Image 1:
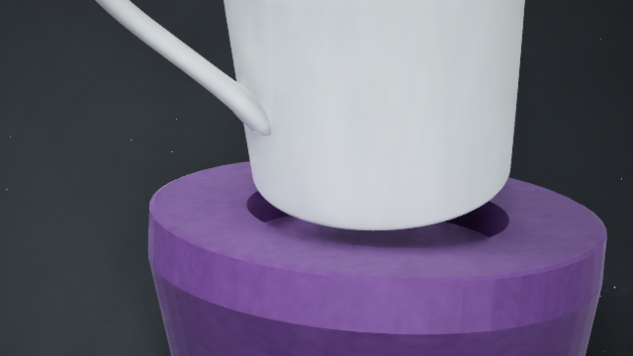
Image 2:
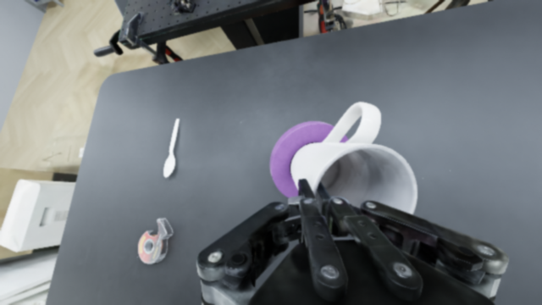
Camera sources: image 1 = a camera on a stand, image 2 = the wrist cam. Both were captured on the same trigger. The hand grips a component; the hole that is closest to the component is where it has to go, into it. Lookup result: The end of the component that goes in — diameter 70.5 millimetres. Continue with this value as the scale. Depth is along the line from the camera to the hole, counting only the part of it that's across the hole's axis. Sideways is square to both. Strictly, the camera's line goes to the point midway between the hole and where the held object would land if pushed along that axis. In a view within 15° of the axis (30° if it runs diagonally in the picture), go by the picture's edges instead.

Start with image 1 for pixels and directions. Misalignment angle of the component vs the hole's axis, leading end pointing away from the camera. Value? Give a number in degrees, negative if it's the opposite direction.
13.4

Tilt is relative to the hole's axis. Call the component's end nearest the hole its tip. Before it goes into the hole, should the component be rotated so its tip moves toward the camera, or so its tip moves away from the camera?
It should be rotated so its tip moves toward the camera.
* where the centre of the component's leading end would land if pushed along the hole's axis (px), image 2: (311, 164)
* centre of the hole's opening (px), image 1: (377, 209)

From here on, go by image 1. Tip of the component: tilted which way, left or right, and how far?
5.1° to the right

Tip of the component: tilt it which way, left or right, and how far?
5.1° to the left
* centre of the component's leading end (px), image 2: (315, 167)

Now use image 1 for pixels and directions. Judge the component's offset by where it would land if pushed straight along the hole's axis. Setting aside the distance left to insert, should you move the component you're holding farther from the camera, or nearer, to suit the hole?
Farther

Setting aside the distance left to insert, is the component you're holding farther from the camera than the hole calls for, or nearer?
Nearer
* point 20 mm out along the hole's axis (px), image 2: (319, 171)
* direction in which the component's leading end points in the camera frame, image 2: [-0.08, -0.12, 0.99]
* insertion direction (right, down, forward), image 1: [-0.05, 0.97, 0.24]
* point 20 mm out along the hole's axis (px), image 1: (382, 138)
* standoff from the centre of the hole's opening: 0.0120 m
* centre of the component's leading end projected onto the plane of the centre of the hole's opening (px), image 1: (378, 212)
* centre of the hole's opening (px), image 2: (313, 165)
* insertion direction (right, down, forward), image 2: [-0.18, -0.34, 0.92]
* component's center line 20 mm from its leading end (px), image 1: (378, 102)
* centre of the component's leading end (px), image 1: (381, 169)

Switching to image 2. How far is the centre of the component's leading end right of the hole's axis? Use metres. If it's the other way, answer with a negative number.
-0.0003
